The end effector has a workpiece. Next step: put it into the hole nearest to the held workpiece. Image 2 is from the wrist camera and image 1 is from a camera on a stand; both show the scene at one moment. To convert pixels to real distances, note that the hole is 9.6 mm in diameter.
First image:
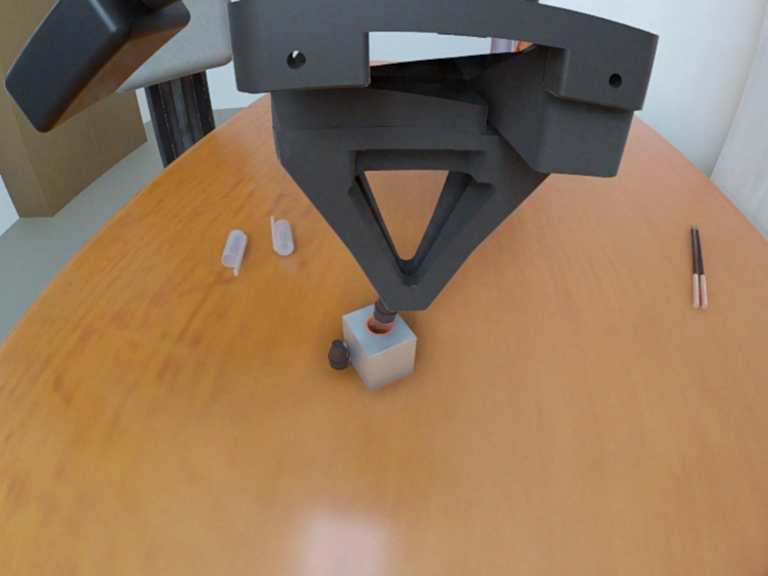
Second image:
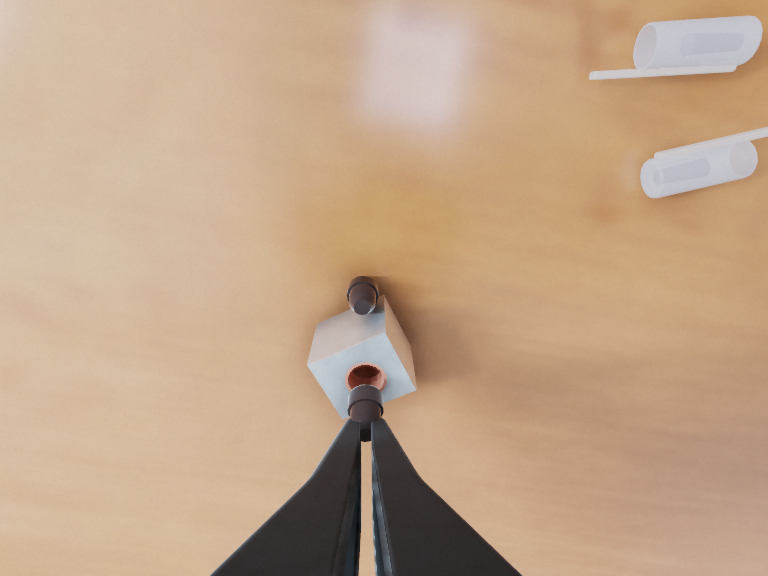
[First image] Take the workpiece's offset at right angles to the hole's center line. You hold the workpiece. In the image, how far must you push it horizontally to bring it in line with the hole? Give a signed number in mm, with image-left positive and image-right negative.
+2 mm
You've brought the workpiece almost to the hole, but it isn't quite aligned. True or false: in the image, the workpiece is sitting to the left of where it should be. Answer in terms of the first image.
False
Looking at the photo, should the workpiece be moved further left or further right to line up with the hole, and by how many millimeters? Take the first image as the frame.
Further left, 2 mm
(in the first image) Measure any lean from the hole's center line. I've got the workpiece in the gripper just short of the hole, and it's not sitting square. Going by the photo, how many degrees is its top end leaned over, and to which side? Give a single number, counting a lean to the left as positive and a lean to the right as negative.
-10°
